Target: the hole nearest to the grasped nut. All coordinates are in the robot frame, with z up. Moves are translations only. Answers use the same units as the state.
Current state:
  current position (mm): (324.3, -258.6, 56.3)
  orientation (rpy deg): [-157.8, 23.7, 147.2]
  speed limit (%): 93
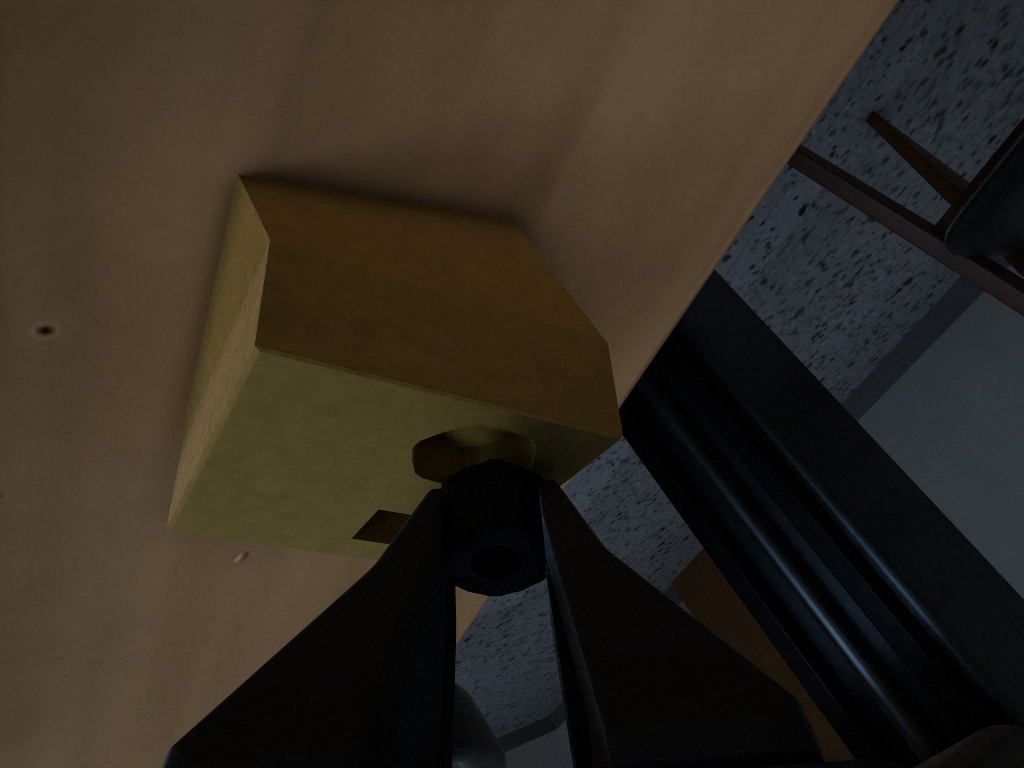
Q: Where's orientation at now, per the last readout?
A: [-157.8, 23.7, 147.2]
